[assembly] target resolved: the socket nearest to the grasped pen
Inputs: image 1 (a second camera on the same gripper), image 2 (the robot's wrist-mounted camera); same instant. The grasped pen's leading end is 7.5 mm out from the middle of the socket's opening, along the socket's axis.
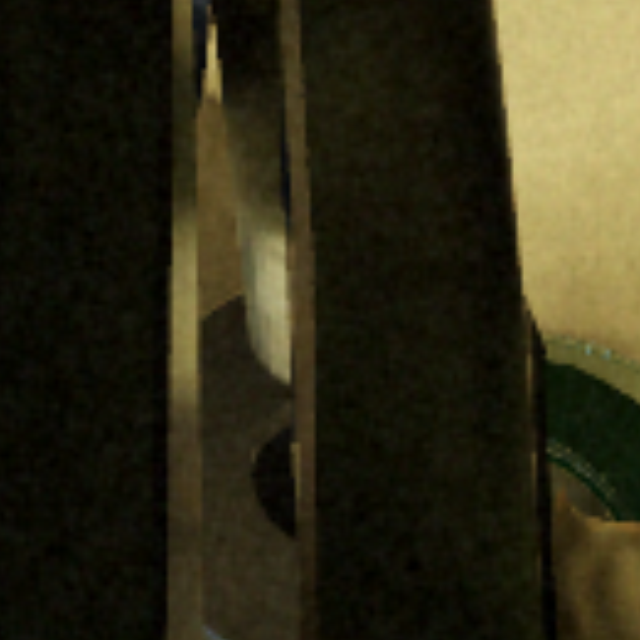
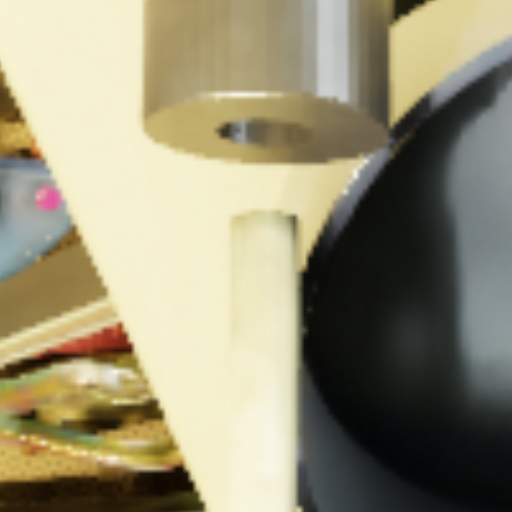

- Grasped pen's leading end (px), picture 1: (310,329)
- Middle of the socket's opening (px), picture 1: (330,468)
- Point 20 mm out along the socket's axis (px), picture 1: (345,437)
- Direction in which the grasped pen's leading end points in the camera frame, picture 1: [0.02, 0.27, 0.96]
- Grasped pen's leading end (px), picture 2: (264,216)
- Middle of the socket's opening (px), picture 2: (265,133)
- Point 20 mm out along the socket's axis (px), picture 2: (261,311)
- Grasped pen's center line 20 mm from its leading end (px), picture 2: (263,389)
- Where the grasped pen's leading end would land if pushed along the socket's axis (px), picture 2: (265,153)
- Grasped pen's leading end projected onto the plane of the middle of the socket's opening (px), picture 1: (306,345)
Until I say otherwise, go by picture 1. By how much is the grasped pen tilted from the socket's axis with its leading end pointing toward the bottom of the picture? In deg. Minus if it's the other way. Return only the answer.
2.0
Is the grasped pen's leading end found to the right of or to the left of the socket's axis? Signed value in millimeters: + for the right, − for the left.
-1.6
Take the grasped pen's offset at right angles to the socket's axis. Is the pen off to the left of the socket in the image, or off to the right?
It's off to the left.
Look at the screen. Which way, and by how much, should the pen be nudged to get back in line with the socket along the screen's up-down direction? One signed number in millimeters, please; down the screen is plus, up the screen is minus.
+8.3 mm
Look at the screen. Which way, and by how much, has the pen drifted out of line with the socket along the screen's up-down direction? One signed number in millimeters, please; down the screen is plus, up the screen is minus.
-8.3 mm
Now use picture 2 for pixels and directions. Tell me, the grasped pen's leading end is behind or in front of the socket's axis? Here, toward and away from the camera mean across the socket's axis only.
Behind
